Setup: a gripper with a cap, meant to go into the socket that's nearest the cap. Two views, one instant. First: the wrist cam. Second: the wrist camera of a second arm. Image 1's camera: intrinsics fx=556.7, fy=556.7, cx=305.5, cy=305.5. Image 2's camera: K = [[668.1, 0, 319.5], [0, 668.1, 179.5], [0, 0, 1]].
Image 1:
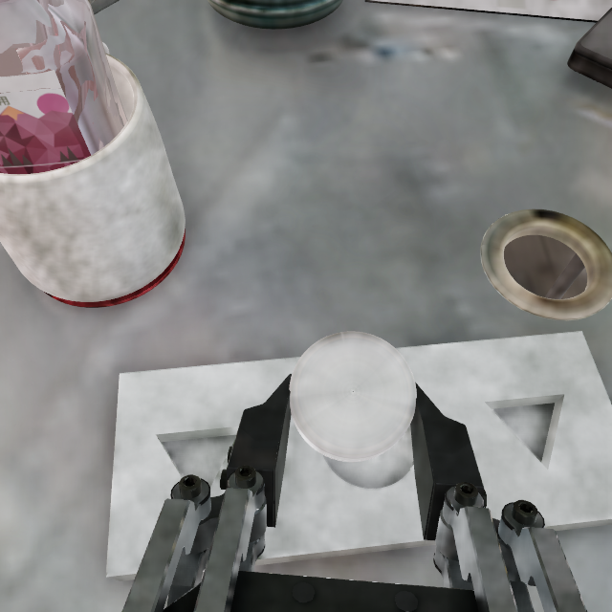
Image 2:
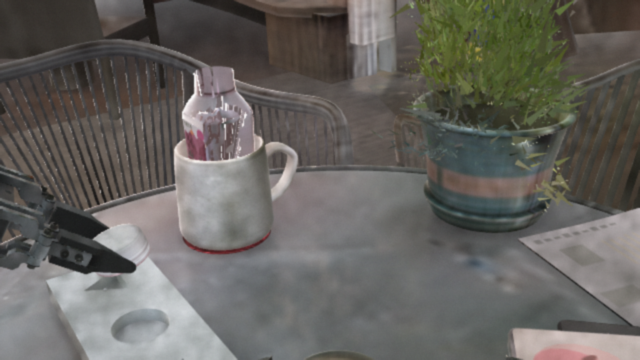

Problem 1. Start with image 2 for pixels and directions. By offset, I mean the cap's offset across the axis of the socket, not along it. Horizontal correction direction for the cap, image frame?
right

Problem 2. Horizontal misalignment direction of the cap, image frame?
left

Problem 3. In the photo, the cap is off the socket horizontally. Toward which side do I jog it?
The right side

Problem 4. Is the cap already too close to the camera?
No

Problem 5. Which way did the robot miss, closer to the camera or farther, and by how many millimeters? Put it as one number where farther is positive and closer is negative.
+12.1 mm

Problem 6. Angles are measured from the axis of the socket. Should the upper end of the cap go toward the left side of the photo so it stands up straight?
No

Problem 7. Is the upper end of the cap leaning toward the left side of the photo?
Yes
